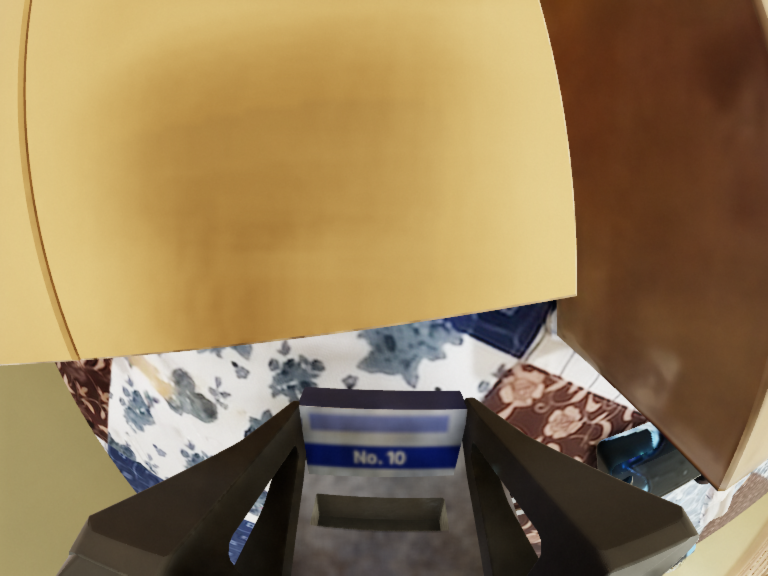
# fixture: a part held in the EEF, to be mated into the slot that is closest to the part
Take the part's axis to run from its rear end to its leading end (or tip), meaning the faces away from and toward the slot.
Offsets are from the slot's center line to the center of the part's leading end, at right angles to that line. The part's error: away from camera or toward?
Toward the camera.
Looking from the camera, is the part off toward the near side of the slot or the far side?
Near side
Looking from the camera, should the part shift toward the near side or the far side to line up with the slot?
Far side
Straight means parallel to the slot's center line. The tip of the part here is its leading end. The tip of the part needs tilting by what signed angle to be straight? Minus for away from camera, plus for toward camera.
-5°
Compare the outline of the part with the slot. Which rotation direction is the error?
Counterclockwise
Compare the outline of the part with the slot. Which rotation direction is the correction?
Clockwise
